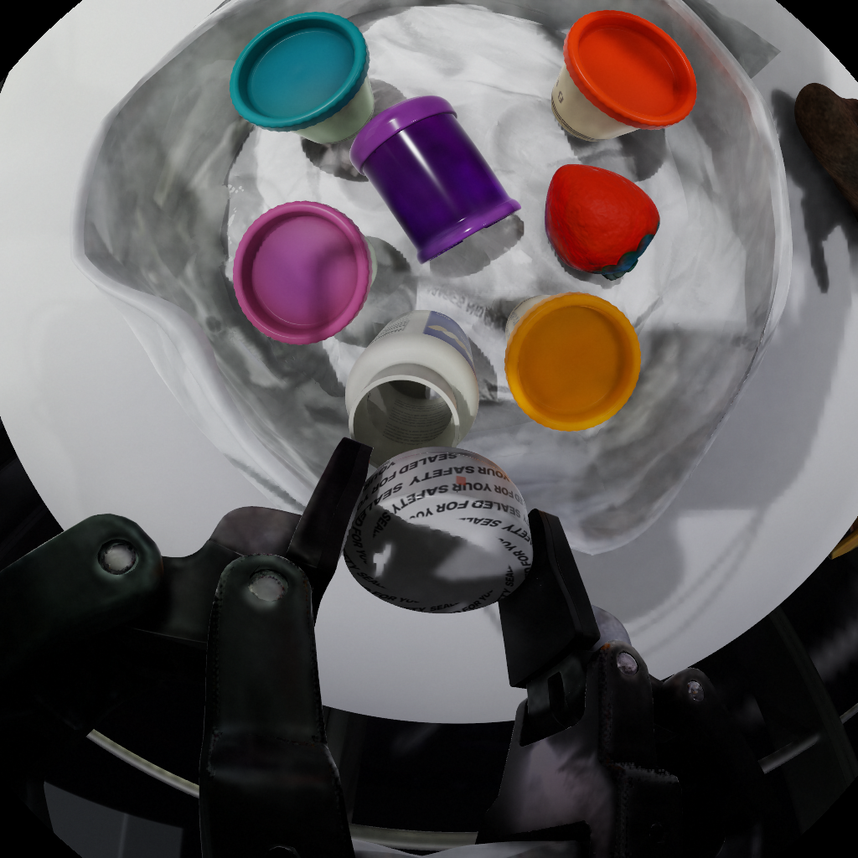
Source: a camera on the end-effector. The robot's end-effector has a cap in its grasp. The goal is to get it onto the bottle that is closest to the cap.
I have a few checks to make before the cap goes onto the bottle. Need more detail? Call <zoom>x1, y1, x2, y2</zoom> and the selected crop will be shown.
<zoom>270, 350, 590, 670</zoom>
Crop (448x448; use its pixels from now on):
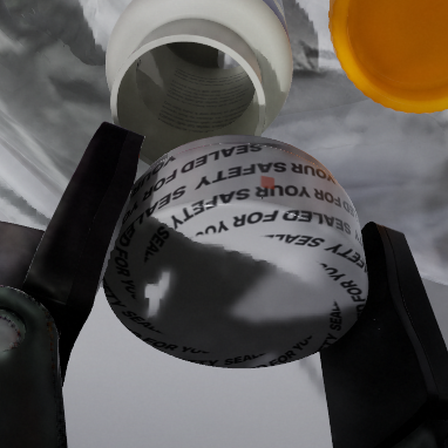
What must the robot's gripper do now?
Tilt the cap's rear end 5.1 degrees to the near side, pivoting on its leading end. Shift the cap 12.5 mm left and 6.2 mm to the near side. Then guide it straight on.
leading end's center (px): [238, 222]
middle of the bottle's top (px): [187, 111]
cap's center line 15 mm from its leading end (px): [235, 290]
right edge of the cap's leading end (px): [344, 234]
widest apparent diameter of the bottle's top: 158 px
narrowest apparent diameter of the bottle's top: 140 px
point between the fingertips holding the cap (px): [240, 217]
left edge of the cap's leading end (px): [131, 207]
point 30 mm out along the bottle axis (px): [165, 195]
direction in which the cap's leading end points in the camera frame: [0.06, -0.52, 0.85]
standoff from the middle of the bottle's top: 26.4 mm
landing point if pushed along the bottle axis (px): [242, 145]
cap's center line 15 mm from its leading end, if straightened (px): [235, 284]
